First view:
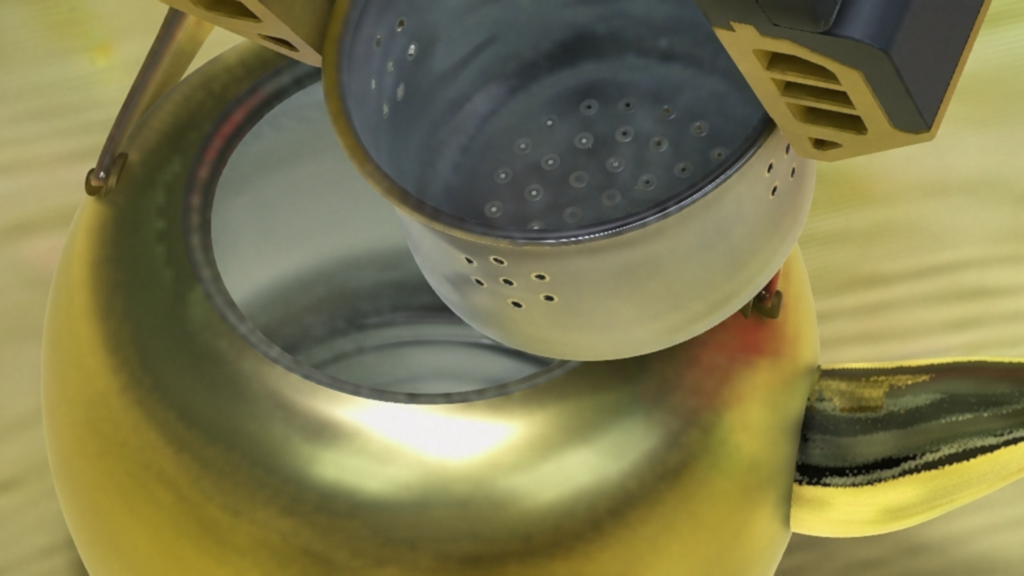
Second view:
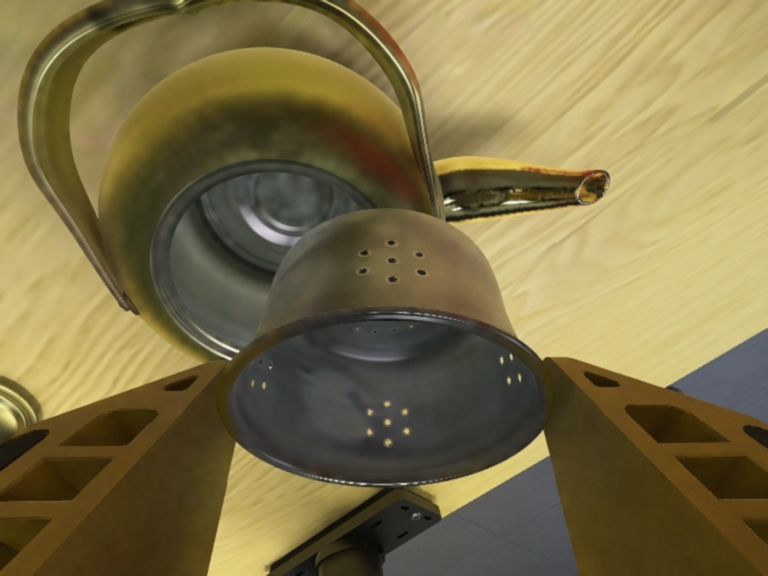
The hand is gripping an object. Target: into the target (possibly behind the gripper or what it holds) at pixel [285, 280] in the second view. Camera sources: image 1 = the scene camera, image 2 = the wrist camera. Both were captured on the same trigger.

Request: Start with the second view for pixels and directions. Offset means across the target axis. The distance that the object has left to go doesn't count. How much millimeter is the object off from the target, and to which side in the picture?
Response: 31 mm to the right
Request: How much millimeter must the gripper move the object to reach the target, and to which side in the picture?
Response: 31 mm to the left
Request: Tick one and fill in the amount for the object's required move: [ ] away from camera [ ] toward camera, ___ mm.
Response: Away from camera, 1 mm
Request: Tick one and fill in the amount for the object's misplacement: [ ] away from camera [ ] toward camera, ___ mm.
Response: Toward camera, 1 mm
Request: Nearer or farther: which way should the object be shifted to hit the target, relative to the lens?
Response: Farther
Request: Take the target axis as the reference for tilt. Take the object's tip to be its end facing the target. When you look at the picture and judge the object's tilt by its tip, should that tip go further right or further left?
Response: The tip should go further left.
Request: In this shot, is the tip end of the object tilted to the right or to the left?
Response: It's tilted to the right.
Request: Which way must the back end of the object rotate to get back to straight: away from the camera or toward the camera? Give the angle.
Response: Toward the camera, 10°
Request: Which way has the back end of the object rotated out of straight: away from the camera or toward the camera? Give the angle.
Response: Away from the camera, 10°
